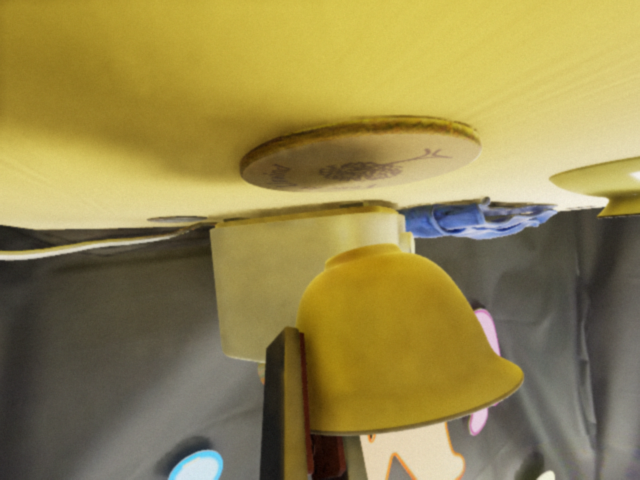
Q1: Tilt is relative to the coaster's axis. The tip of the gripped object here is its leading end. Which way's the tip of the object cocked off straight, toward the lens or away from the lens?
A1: Away
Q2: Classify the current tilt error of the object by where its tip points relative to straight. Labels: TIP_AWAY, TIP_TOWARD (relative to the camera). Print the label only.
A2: TIP_AWAY
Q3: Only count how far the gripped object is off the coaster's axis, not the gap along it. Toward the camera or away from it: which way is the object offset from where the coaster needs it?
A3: Away
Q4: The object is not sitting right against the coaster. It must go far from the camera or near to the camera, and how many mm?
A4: Near to the camera, by 3.9 mm.
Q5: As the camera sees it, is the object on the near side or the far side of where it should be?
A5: the far side
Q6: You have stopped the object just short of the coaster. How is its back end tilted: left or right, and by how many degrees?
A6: Right, 10.3°
